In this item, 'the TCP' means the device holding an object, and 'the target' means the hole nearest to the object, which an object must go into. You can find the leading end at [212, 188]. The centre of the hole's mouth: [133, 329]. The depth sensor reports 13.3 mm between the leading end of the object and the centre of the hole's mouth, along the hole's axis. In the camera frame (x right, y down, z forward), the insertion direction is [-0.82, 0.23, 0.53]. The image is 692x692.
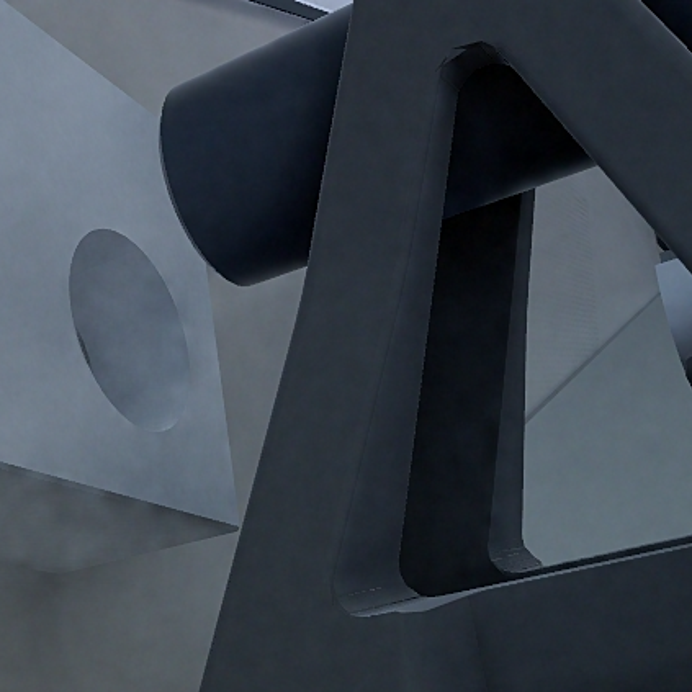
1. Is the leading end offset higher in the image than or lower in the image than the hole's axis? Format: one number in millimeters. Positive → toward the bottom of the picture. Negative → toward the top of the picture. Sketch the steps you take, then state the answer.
Leading end at [212, 188], hole at [133, 329]
Gap along the axis ≈ 13.3 mm
Pushed straight in, it lands at [116, 228]
Its miss has a component of 100.3 px toward the top of the picture
Scale that way ≈ 8.56 px/mm
Offset = 100.3 / 8.56 = 11.7 mm
Answer: -11.7

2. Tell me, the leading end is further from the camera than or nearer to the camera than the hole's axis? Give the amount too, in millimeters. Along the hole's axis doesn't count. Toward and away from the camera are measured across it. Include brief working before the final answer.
Leading end at [212, 188], hole at [133, 329]
Gap along the axis ≈ 13.3 mm
Pushed straight in, it lands at [116, 228]
Its miss has a component of 20.2 px further from the camera
Scale that way ≈ 4.08 px/mm
Offset = 20.2 / 4.08 = 5.0 mm
Answer: Further, 5.0 mm

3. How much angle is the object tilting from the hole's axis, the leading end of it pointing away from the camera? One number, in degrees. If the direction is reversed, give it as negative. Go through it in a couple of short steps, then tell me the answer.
If it were straight, the object would be seen about 67° from end-on
It's seen about 66° from end-on
Its tail end leans 67 - 66 = 1° nearer to the camera, so its leading end points further from the camera
Answer: 1

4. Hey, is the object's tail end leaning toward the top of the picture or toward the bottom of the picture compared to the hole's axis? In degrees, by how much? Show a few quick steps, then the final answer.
Leading end at [212, 188]
30 mm back along its center line: [471, 83]
If it were straight, that would be at [470, 78]
The difference has a component of 4.5 px toward the bottom of the picture
At about 10.27 px/mm, that's 4.5 / 10.27 = 0.4 mm
Its tail end leans asin(0.4 / 30) = 1° that way, so its leading end points toward the top of the picture
Answer: Down, 1°
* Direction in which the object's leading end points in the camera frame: [-0.82, 0.22, 0.54]
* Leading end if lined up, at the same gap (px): [232, 294]
